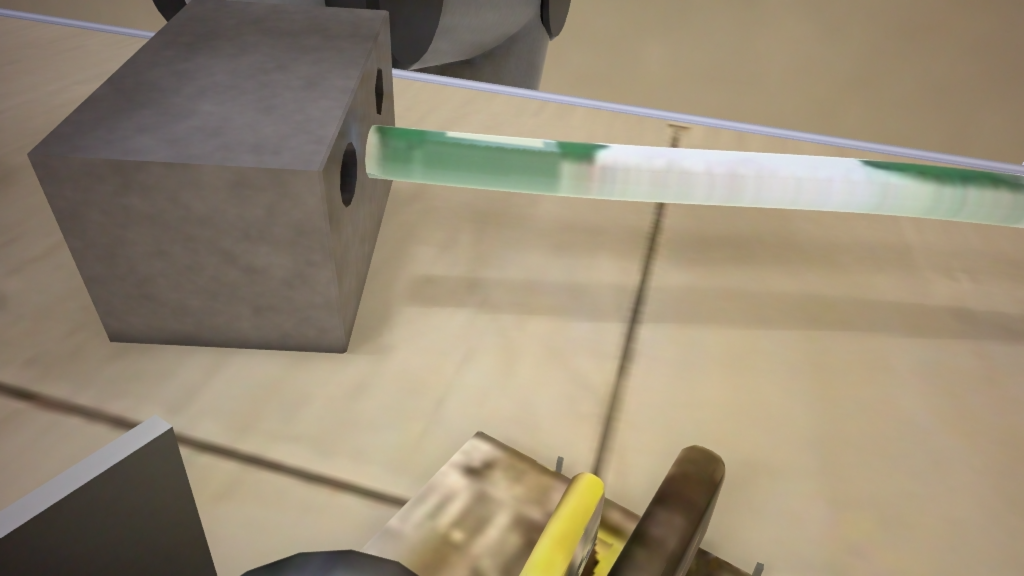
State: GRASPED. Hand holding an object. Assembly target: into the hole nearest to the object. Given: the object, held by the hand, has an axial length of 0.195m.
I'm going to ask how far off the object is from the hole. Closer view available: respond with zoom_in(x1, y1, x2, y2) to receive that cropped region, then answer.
zoom_in(290, 0, 670, 380)
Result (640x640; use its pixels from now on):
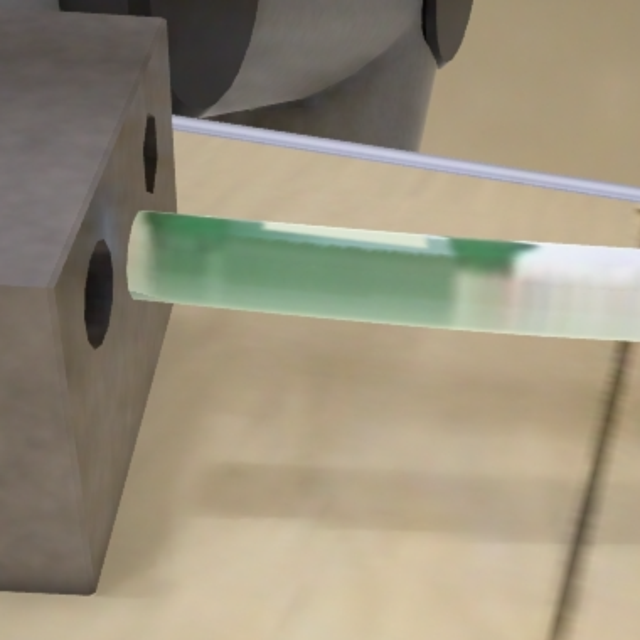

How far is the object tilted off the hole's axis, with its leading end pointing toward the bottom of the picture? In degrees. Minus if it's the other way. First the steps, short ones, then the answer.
Leading end at [137, 254]
30 mm back along its center line: [425, 278]
If it were straight, that would be at [425, 271]
The difference has a component of 7.4 px toward the bottom of the picture
At about 9.74 px/mm, that's 7.4 / 9.74 = 0.8 mm
Its tail end leans asin(0.8 / 30) = 2° that way, so its leading end points toward the top of the picture
Final answer: -2

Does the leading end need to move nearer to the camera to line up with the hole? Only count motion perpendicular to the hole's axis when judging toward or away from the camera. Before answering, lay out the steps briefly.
Leading end at [137, 254], hole at [99, 294]
Gap along the axis ≈ 3.0 mm
Pushed straight in, it lands at [107, 252]
Its miss has a component of 7.3 px further from the camera
Scale that way ≈ 2.04 px/mm
Offset = 7.3 / 2.04 = 3.6 mm
Final answer: Yes

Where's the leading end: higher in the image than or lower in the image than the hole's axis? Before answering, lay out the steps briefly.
Leading end at [137, 254], hole at [99, 294]
Gap along the axis ≈ 3.0 mm
Pushed straight in, it lands at [107, 252]
Its miss has a component of 42.3 px toward the top of the picture
Scale that way ≈ 9.91 px/mm
Offset = 42.3 / 9.91 = 4.3 mm
Final answer: Higher

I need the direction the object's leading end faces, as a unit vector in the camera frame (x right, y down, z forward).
[-1.00, -0.08, -0.03]

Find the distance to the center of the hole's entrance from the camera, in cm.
12.4 cm

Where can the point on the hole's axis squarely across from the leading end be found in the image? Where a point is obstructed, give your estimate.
[129, 296]
